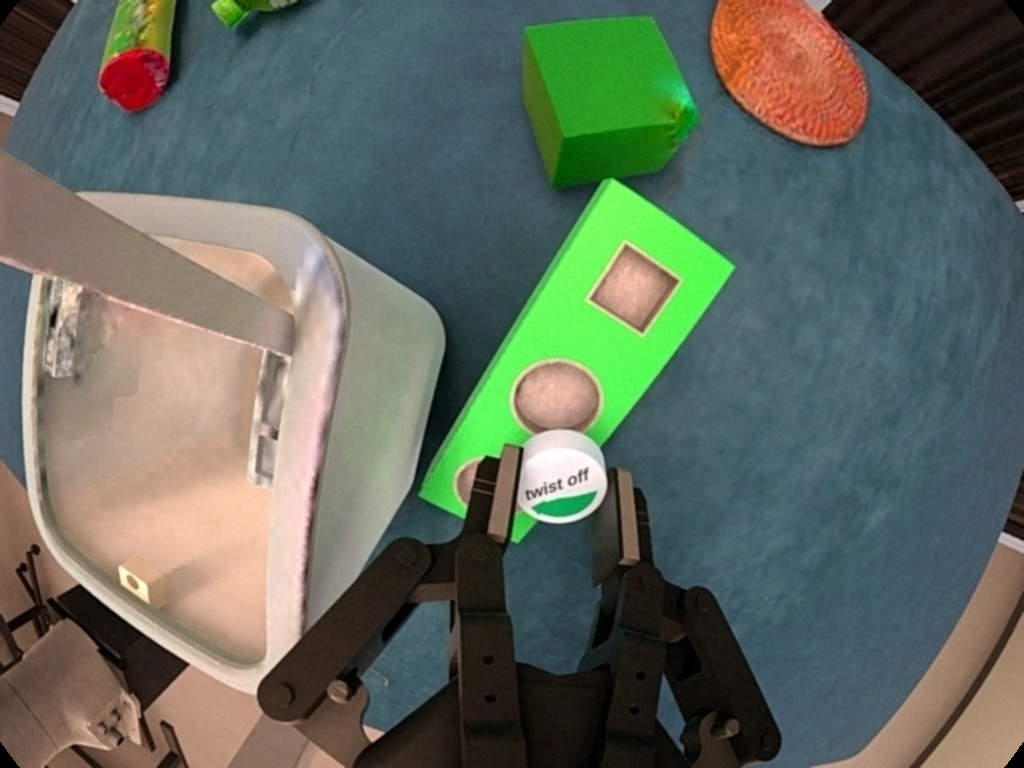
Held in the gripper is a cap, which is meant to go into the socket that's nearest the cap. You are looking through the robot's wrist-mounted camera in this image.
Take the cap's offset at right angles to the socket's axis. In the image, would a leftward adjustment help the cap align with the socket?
Yes

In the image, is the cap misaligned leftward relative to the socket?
No

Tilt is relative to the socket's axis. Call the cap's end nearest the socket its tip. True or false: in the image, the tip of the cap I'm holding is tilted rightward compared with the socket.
False

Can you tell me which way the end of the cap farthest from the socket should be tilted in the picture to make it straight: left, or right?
Left

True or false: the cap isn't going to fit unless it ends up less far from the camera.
True

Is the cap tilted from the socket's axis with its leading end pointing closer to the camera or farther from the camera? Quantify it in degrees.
2° farther

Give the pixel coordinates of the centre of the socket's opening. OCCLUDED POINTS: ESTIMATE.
(556, 402)

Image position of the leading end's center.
(559, 468)

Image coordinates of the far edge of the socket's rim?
(556, 438)

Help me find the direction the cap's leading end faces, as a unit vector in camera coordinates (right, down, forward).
[0.05, -0.40, 0.92]

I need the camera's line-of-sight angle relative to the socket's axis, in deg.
28

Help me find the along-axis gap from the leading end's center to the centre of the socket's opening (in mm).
26.8

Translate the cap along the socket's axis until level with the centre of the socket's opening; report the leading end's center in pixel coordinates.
(558, 429)
